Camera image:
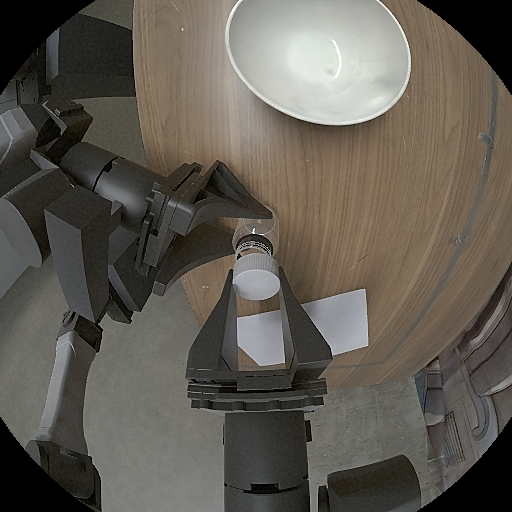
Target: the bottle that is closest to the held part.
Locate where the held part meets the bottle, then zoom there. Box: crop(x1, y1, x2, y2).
crop(200, 210, 300, 310)
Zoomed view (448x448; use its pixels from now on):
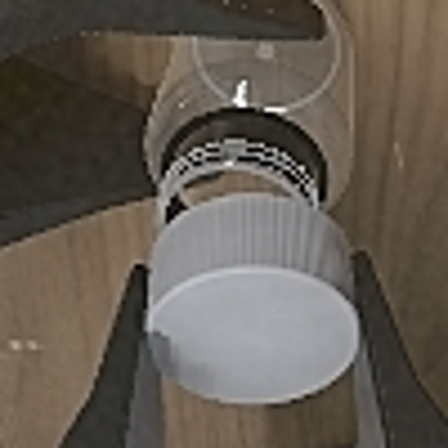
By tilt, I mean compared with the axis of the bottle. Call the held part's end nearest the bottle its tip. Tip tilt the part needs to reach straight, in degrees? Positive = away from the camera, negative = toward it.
+4.6°
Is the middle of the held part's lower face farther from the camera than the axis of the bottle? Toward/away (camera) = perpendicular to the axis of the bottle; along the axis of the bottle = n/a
no
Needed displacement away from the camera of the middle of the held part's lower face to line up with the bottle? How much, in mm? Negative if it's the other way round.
6.8
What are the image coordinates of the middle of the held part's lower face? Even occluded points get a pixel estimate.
[247, 264]
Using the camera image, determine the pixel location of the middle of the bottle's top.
[234, 230]
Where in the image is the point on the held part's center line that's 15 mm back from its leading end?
[248, 327]
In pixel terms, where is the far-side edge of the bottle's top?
[225, 290]
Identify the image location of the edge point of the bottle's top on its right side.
[316, 244]
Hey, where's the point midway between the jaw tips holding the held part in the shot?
[258, 279]
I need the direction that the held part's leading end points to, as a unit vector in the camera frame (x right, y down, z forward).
[-0.01, -0.68, 0.74]
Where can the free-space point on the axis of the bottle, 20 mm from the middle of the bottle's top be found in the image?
[222, 298]
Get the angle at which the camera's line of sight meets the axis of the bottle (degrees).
39.2°
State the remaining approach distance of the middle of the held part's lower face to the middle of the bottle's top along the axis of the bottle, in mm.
17.3 mm
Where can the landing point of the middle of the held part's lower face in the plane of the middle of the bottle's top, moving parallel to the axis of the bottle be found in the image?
[256, 206]
